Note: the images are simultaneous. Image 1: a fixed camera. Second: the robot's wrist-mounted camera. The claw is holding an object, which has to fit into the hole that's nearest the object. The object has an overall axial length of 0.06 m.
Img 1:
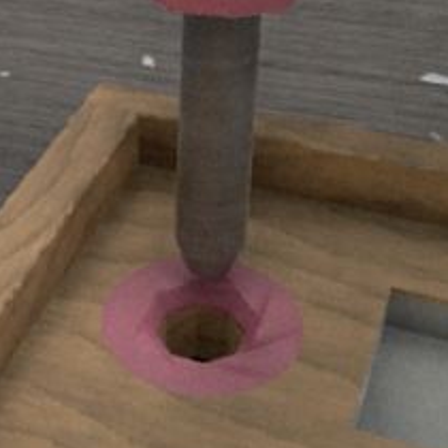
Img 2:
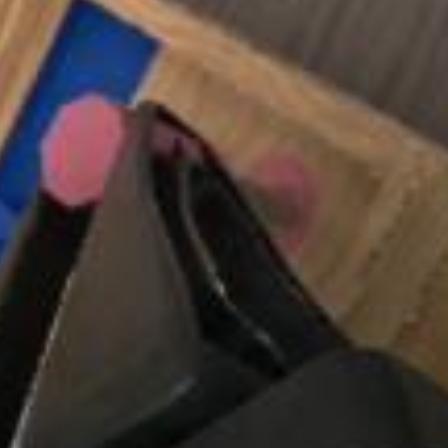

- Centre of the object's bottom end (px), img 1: (208,267)
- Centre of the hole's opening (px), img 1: (201,321)
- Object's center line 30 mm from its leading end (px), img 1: (222,14)
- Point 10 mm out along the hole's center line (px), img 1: (203,251)
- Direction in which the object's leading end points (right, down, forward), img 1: [0.03, 0.91, 0.42]
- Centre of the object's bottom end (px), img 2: (290,216)
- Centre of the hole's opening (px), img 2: (270,208)
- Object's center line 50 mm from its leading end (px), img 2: (125,164)
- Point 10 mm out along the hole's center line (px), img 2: (237,196)
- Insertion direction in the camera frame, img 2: [0.71, 0.23, 0.67]
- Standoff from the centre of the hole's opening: 1.8 mm
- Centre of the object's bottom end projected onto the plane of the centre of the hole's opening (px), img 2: (296,218)
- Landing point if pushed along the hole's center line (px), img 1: (208,279)

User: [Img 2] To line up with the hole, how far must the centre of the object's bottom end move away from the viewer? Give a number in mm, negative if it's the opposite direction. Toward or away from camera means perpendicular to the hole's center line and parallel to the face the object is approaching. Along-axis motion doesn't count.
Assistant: 7.0

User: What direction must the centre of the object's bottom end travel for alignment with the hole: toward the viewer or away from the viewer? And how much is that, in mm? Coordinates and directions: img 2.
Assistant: Away, 7.0 mm

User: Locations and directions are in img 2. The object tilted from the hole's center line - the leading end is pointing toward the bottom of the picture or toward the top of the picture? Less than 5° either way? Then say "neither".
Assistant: neither

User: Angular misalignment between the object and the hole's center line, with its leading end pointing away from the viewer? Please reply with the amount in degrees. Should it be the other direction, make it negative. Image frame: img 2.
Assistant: 10

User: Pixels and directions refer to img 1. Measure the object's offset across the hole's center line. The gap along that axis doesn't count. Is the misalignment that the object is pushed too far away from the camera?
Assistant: Yes

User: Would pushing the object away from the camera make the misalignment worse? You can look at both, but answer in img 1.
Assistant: Yes
